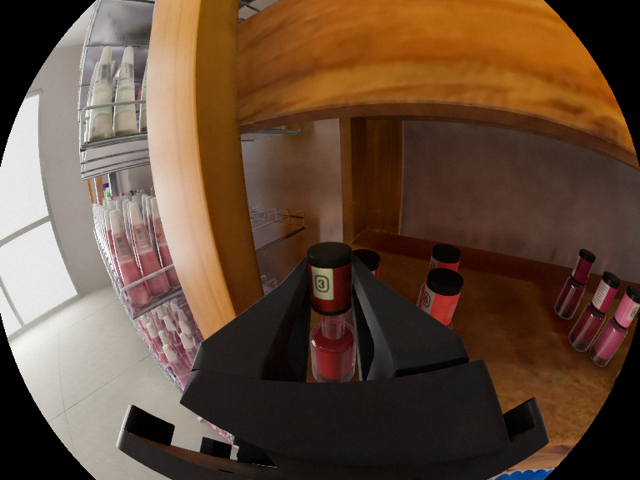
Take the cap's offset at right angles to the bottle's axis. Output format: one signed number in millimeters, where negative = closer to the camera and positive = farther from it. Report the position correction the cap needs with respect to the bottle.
-1.7
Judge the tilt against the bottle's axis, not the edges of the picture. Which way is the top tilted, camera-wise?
Away from the camera.
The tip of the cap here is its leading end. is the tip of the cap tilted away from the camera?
no
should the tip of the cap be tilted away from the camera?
yes
